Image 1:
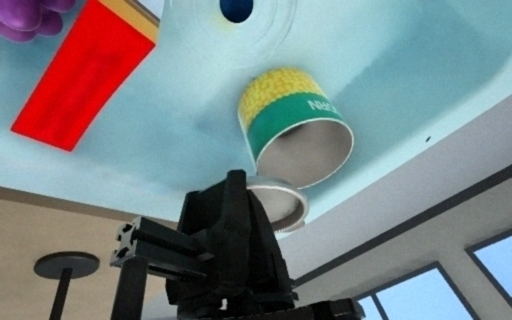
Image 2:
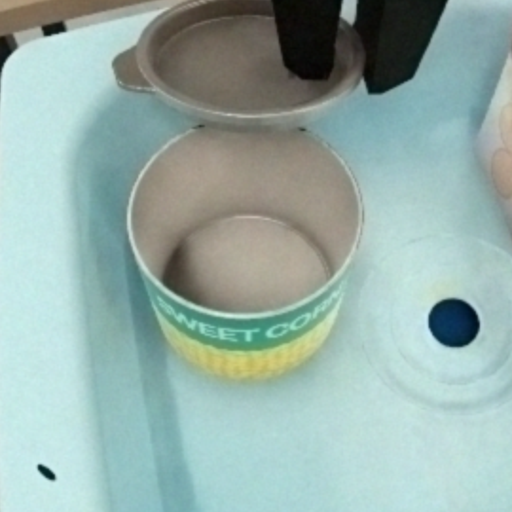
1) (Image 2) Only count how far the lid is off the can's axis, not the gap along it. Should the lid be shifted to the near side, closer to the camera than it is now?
Yes
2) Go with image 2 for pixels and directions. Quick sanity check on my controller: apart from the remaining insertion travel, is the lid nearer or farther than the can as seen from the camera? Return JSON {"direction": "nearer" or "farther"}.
{"direction": "farther"}
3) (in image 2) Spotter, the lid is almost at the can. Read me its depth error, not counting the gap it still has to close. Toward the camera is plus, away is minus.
-37.8 mm
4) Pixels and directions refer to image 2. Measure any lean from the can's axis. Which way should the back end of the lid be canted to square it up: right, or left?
It should be canted left.
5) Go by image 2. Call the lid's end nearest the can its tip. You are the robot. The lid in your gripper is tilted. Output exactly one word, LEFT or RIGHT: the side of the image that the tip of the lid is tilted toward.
LEFT
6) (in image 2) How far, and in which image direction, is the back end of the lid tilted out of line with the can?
3° to the right
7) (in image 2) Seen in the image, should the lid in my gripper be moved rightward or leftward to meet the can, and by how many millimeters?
Leftward, 2.7 mm
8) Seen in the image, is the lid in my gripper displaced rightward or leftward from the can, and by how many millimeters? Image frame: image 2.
Rightward, 2.7 mm
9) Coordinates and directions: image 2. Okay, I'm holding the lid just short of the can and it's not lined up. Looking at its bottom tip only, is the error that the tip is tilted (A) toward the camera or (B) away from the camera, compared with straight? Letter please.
A
